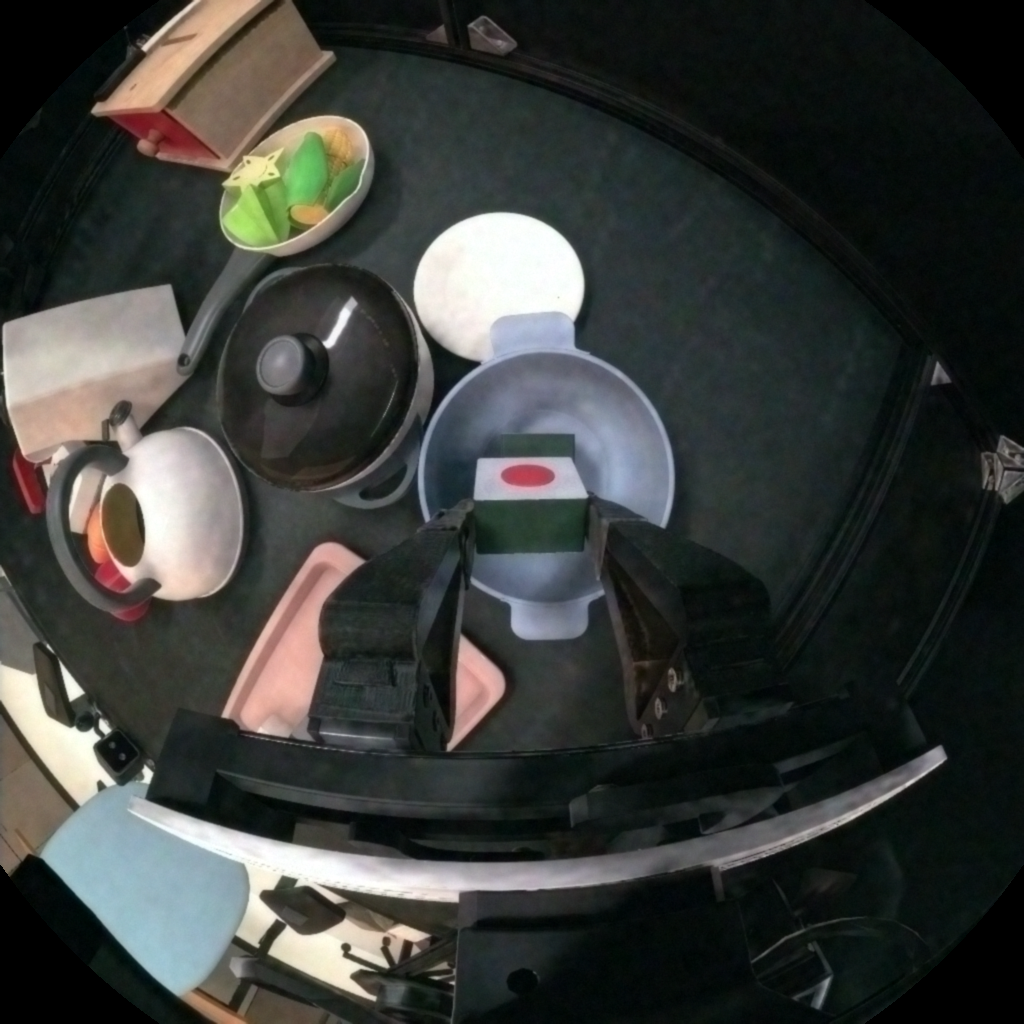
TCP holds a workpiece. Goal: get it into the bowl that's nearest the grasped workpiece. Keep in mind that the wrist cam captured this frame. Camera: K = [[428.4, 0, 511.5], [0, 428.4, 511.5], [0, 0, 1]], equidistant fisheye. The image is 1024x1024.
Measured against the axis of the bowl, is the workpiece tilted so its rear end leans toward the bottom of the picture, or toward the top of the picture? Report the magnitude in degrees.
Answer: Down, 21°
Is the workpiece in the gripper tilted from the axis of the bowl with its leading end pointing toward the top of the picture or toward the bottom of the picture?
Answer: Up
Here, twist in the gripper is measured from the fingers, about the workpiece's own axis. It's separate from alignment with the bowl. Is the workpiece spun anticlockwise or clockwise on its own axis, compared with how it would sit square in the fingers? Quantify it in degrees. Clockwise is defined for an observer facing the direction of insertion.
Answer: 0°
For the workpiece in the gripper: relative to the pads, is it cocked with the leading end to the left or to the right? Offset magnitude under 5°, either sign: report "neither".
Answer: neither
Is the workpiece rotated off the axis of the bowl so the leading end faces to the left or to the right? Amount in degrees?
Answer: Left, 4°
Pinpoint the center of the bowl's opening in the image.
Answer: (548, 479)
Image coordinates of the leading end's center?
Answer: (524, 481)
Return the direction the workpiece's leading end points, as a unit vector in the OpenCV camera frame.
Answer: [-0.03, -0.47, 0.88]
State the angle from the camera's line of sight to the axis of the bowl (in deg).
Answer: 4°
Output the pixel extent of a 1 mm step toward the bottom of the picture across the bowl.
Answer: 2.2
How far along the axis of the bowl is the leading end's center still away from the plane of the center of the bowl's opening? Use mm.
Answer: Unclear when looking along the axis: about 17 to 37 mm. A look from the side would help.
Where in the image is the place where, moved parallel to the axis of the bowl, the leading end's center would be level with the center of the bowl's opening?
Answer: (525, 478)
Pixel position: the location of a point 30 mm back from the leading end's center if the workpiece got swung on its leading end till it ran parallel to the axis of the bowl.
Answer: (523, 486)
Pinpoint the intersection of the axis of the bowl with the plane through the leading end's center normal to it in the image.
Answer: (551, 481)
